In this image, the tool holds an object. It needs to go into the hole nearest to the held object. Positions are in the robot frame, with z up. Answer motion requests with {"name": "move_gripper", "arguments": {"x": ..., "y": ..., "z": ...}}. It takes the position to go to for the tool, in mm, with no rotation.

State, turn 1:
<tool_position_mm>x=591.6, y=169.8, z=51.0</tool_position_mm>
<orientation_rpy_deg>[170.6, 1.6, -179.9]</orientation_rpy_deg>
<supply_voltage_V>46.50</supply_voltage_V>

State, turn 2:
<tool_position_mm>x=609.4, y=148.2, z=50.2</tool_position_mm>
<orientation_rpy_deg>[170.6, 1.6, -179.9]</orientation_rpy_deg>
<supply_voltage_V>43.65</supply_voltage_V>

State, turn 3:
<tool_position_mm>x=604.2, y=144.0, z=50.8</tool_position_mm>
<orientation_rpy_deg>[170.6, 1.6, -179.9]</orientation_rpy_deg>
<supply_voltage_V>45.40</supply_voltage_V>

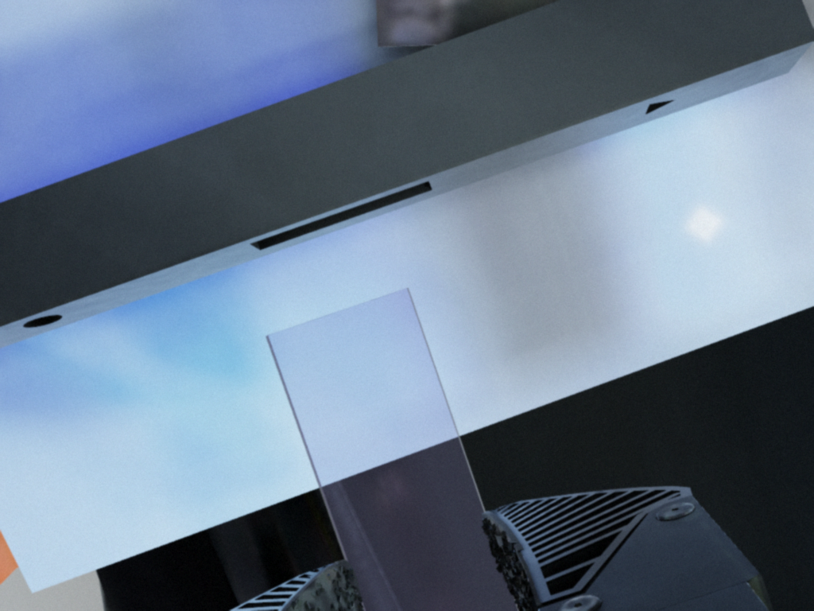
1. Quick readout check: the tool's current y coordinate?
144.0
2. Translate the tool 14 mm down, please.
{"name": "move_gripper", "arguments": {"x": 604.2, "y": 144.0, "z": 36.8}}
